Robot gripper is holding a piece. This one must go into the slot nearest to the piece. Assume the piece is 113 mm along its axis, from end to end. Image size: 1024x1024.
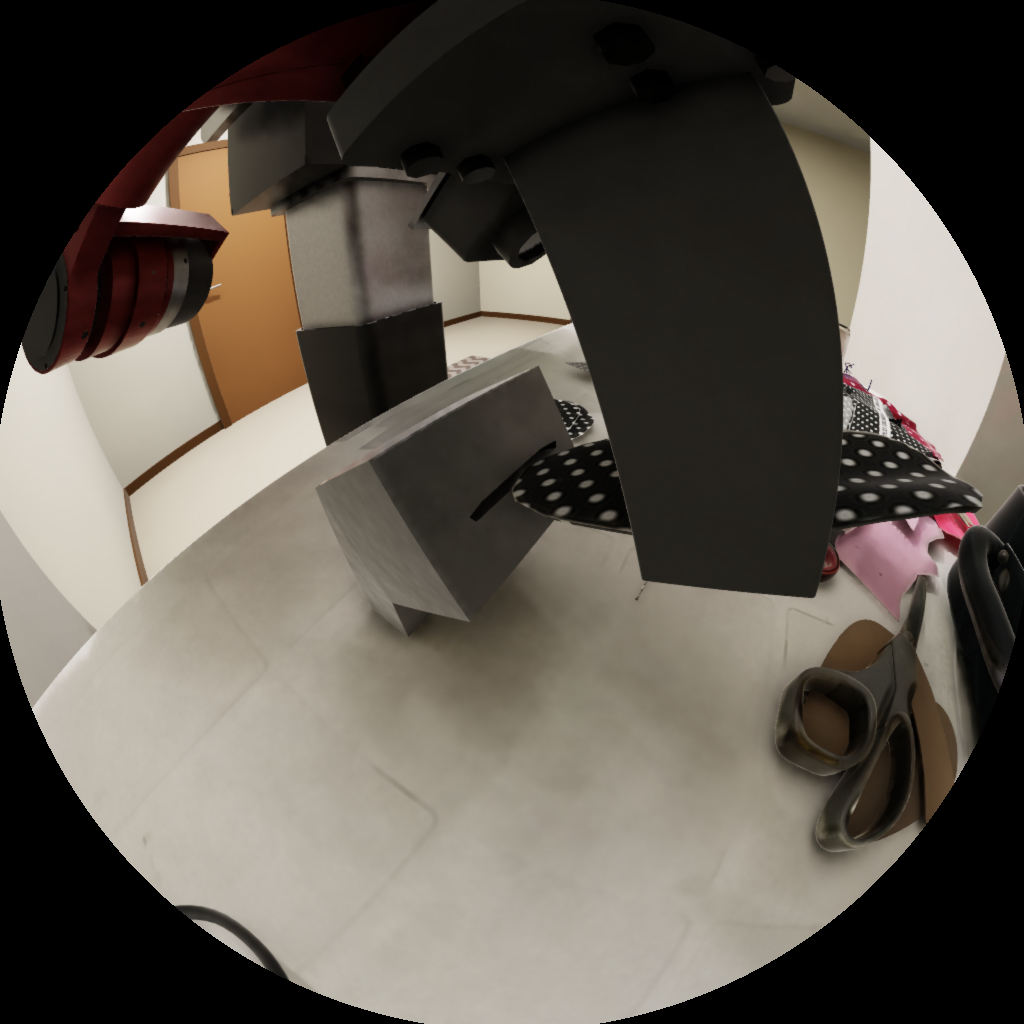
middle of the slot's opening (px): (520, 474)
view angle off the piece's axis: 52°
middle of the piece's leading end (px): (523, 473)
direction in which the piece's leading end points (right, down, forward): [-0.77, -0.02, 0.63]
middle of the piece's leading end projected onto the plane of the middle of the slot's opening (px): (519, 474)
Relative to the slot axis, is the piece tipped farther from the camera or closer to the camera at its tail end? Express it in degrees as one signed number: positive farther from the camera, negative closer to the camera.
2
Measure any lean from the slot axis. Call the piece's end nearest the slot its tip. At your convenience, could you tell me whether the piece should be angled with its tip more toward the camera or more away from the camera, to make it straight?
Away
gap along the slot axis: 1.3 mm
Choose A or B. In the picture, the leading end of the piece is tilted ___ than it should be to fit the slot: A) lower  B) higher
B
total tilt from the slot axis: 7°
